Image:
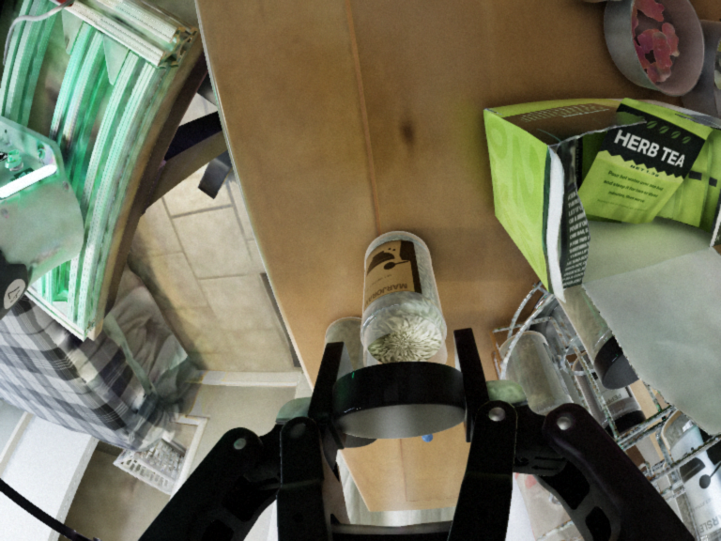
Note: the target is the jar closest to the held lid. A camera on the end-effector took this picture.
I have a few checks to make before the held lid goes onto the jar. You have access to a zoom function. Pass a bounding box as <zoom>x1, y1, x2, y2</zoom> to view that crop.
<zoom>200, 80, 560, 440</zoom>
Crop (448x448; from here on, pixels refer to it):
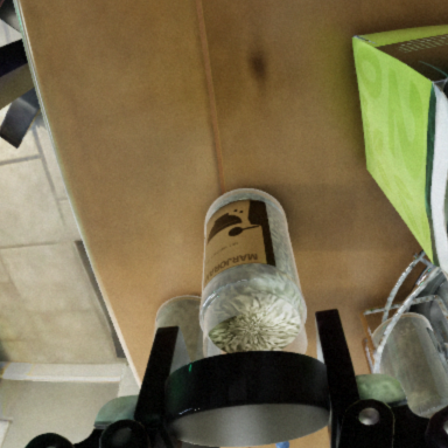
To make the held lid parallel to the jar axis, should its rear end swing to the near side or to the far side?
near side
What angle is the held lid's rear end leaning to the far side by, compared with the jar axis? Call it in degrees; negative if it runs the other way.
14
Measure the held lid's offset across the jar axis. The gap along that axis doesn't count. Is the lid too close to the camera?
Yes.
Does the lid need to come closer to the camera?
No.
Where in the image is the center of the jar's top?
(253, 328)
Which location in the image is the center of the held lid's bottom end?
(247, 385)
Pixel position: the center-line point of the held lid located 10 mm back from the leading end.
(249, 419)
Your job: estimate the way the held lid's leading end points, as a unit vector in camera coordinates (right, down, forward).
[-0.01, -0.75, 0.66]
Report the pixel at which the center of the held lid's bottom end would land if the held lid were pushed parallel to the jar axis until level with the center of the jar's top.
(242, 274)
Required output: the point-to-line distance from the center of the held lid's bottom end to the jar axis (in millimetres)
28.2 mm
